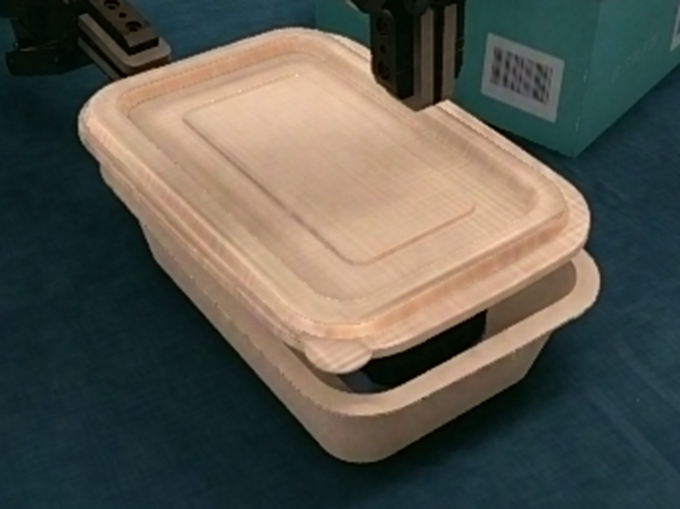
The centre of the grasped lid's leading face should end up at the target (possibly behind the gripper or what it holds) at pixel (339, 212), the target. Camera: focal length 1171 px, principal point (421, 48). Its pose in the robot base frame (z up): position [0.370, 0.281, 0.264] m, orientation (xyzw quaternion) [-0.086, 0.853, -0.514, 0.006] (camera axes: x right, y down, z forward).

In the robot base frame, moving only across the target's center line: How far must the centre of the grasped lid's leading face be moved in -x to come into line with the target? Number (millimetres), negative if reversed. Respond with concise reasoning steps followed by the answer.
Move right ≈ 6.8 mm, along [-0.98, -0.19, 0.00]
Move away from the camera ≈ -2.2 mm, along [0.19, -0.98, 0.00]
x: 6.8 × -0.98 + -2.2 × 0.19 = -7.1 mm
=> 7.1
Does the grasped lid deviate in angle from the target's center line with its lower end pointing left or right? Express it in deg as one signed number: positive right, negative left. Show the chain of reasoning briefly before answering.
Lower end at (323, 166)
10 mm back along its center line: (324, 143)
If it were straight, that would be at (324, 143)
The difference has a component of 0.7 px left
At about 2.75 px/mm, that's 0.7 / 2.75 = 0.3 mm
Its tail end leans asin(0.3 / 10) = 2° that way, so its lower end points right
=> 2
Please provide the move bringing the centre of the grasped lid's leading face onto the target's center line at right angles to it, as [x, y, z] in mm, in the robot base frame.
[-7.1, 0.9, 0.0]
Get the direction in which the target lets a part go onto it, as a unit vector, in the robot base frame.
[0.00, 0.00, -1.00]
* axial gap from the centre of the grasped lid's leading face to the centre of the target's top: 18.8 mm
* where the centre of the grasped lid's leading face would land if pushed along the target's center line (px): (321, 207)
